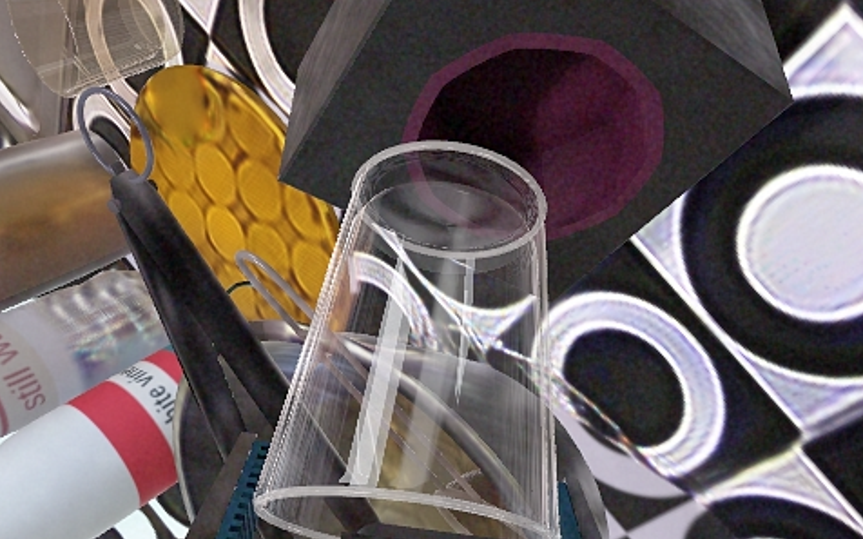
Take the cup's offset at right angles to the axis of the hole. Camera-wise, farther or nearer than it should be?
Farther
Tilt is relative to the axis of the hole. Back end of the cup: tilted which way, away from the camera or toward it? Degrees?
Away from the camera, 12°
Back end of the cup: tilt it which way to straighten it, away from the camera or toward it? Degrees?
Toward the camera, 12°
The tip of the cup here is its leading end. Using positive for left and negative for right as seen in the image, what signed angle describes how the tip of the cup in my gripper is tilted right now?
-6°
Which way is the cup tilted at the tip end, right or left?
Right
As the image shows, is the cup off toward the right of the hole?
No
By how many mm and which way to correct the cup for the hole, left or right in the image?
21.9 mm right
